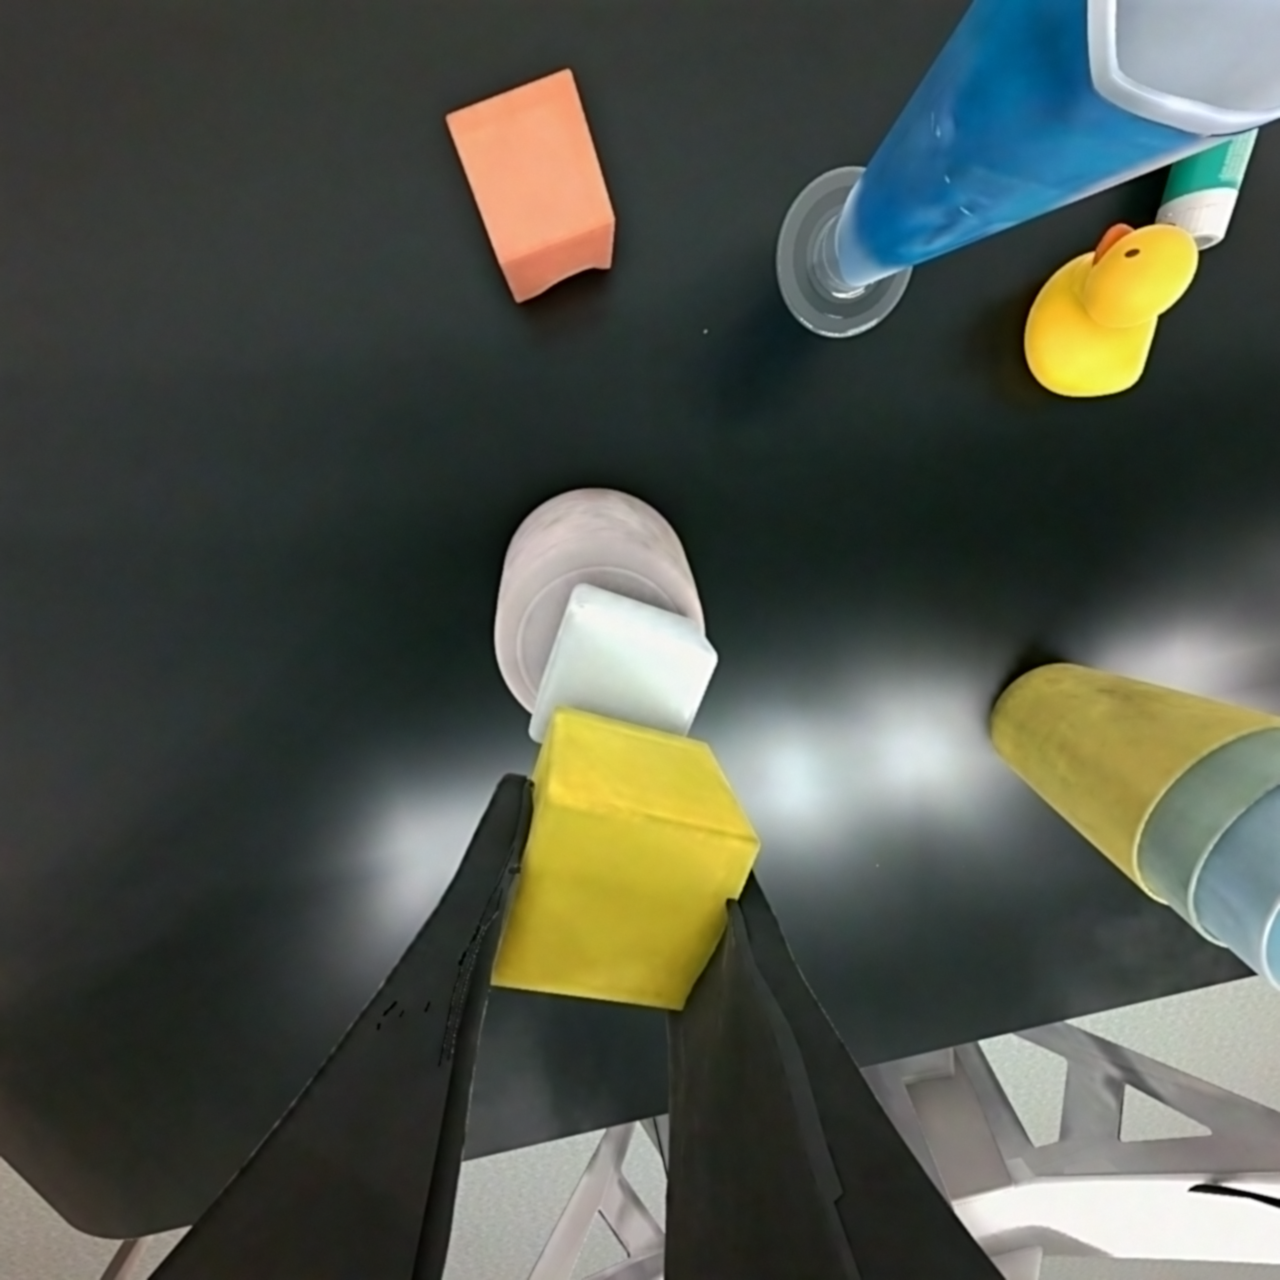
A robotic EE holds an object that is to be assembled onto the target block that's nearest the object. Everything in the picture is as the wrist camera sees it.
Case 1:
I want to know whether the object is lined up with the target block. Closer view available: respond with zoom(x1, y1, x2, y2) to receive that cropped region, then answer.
zoom(340, 480, 910, 1050)
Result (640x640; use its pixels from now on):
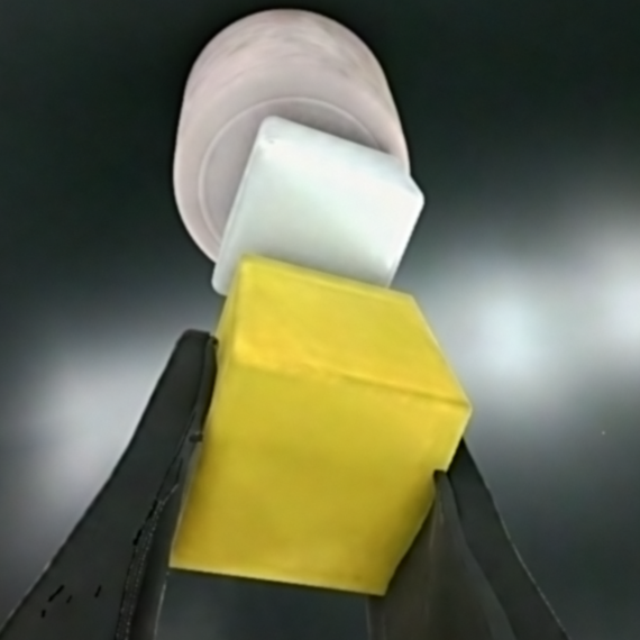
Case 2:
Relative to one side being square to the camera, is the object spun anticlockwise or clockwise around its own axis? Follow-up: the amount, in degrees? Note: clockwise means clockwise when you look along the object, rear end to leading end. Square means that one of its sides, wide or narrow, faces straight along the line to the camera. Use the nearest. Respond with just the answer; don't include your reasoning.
23° clockwise
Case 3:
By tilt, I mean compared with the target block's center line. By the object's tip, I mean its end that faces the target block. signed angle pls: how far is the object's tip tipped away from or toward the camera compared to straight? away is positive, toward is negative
+3°
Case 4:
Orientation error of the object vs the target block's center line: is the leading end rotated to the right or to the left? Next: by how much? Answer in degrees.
2° left
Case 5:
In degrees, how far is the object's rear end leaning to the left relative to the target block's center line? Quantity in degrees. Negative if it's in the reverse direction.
-2
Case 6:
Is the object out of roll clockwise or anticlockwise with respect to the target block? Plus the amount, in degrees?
2° anticlockwise
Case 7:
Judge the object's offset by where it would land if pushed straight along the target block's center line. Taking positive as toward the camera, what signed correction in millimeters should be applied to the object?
+20.4 mm
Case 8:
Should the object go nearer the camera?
Yes
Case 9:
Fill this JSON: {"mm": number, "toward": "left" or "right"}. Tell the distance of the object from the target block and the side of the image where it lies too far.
{"mm": 5.1, "toward": "left"}
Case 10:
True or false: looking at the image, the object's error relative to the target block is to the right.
False
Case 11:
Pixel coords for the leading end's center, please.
(302, 352)
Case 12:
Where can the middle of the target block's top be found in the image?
(318, 248)
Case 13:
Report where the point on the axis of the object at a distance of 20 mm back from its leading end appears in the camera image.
(310, 421)
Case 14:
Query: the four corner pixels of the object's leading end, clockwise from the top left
(241, 250), (413, 294), (355, 441), (192, 409)
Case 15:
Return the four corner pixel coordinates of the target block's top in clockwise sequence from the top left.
(262, 144), (428, 199), (368, 338), (210, 296)
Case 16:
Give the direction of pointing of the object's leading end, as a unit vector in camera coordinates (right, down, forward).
[-0.12, -0.27, 0.96]
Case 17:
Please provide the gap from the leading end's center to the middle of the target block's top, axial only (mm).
3.1
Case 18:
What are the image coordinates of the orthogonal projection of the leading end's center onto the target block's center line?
(319, 255)
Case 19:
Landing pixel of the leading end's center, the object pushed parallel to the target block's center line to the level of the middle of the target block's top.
(301, 342)
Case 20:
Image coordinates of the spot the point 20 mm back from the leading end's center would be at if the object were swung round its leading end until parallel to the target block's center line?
(306, 426)
